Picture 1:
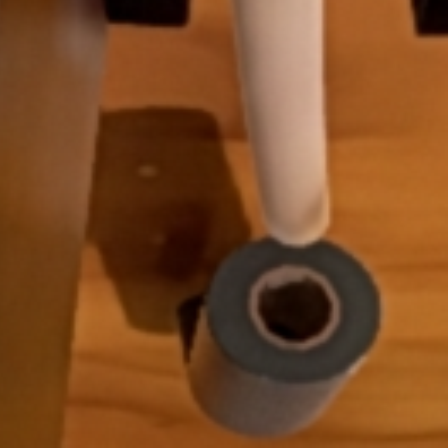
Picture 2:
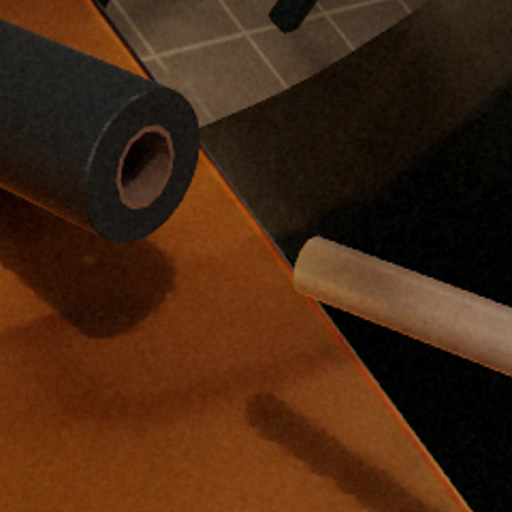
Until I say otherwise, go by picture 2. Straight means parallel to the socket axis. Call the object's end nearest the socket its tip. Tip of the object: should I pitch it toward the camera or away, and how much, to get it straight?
Away, 7°
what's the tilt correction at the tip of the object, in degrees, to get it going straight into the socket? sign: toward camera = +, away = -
-7°
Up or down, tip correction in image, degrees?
Up 5°
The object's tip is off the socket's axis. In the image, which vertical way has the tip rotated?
Down
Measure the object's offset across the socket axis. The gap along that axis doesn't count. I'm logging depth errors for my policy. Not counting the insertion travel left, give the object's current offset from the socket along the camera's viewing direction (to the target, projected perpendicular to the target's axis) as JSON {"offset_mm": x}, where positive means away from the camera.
{"offset_mm": 5.2}
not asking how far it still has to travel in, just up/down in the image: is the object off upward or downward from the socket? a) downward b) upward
a
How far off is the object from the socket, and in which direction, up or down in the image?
3.1 mm down
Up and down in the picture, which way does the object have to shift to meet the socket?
Up
